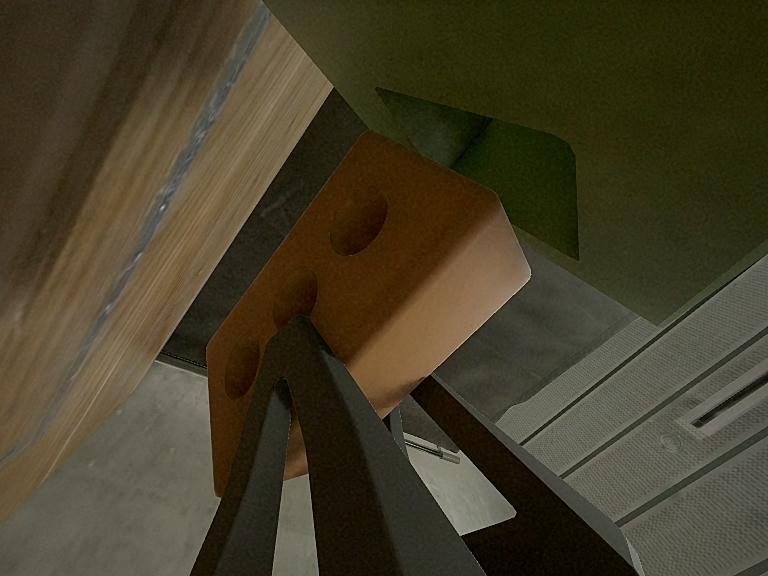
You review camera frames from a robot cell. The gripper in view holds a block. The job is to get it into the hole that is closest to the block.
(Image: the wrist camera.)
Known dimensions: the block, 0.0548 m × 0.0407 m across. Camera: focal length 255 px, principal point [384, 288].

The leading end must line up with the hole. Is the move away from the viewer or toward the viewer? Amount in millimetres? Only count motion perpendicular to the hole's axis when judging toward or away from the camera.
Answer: 3.8 mm toward

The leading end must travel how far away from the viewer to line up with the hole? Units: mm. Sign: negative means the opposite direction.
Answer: -3.8

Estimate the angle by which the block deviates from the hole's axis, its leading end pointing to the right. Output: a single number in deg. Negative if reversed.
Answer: 1
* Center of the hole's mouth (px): [473, 172]
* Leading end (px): [450, 195]
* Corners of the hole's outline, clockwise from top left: [371, 85], [574, 140], [579, 262], [440, 182]
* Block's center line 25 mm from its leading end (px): [394, 259]
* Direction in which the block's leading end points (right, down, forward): [0.65, -0.73, -0.22]
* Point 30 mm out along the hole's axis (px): [401, 255]
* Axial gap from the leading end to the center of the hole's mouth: 7.7 mm
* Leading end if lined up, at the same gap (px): [453, 195]
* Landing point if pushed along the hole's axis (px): [468, 174]
